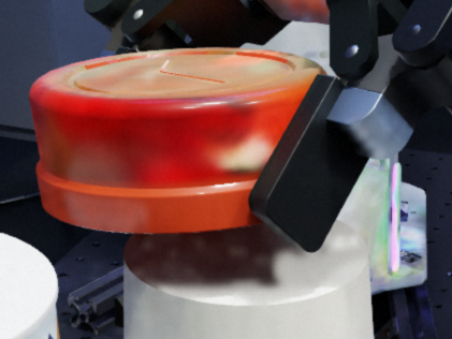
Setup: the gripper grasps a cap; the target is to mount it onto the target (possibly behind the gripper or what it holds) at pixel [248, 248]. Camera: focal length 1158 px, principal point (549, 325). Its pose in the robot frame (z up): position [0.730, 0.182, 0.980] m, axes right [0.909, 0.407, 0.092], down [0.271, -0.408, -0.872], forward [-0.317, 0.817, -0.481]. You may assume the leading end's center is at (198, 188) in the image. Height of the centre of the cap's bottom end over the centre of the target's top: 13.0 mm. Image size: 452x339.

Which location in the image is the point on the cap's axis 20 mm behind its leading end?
(188, 112)
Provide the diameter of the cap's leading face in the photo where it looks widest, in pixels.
301
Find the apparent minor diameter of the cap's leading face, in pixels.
81
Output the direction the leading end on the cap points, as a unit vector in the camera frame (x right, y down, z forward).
[0.00, 0.92, 0.39]
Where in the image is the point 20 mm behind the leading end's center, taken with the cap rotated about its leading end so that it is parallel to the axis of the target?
(193, 115)
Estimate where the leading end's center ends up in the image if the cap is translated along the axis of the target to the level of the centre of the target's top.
(200, 233)
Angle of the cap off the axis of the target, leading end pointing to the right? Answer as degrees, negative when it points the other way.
3.5
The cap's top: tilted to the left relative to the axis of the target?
yes
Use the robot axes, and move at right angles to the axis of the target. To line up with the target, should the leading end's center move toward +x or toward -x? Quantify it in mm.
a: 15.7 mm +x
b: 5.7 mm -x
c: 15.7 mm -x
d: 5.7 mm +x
a
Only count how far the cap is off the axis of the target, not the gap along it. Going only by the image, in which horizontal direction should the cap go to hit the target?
Rightward
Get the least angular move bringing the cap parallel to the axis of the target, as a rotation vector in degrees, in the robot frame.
[3, 7, 0]
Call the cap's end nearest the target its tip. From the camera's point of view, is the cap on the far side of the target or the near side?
The far side
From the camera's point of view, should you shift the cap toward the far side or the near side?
The near side
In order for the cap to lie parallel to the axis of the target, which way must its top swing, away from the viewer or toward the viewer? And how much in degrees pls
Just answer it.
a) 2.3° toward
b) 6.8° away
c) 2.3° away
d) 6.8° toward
d
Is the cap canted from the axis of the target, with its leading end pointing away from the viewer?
no
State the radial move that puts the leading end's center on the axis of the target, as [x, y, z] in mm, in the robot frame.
[15.7, -0.2, 0.0]
